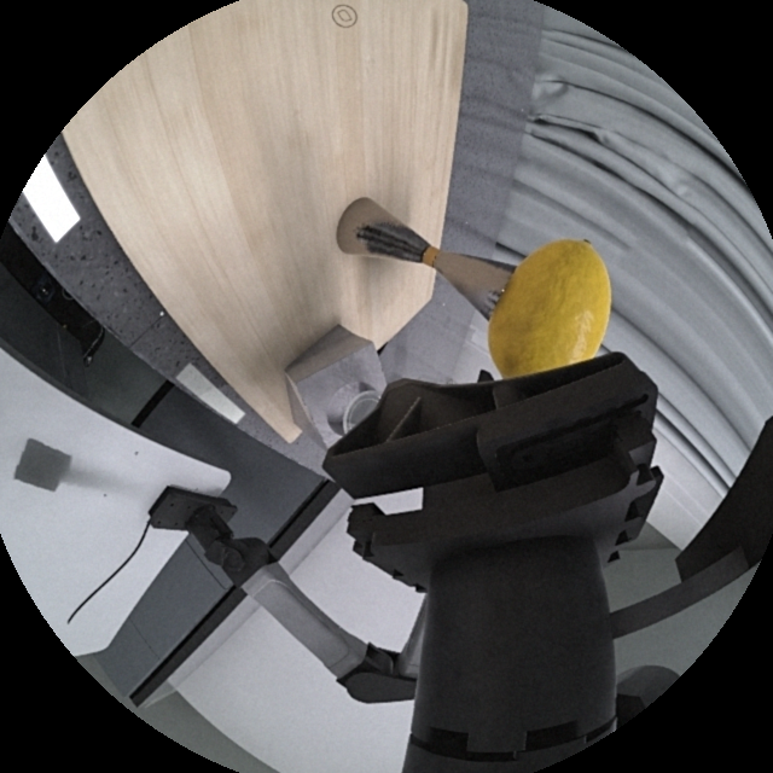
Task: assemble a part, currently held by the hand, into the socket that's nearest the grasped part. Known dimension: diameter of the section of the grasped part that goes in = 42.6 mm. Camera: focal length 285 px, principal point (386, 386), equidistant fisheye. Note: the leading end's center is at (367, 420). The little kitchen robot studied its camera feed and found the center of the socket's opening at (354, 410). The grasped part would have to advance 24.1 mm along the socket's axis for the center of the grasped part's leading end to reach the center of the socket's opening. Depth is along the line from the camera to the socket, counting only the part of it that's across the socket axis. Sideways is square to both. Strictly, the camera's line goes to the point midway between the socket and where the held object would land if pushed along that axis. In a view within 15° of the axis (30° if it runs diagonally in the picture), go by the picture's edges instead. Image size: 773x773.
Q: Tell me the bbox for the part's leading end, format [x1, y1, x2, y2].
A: [342, 391, 390, 448]
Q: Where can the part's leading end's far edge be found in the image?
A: (385, 434)
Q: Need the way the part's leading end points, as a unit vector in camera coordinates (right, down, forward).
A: [-0.61, -0.04, 0.79]
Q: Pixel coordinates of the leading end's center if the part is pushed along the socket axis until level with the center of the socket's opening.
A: (353, 407)
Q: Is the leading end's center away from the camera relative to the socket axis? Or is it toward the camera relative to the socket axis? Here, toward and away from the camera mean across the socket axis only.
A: Toward
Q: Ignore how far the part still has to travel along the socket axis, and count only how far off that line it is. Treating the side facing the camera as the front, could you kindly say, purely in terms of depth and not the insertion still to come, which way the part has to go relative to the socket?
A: Toward the back
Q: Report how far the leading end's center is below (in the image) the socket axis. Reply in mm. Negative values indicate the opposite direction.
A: -1
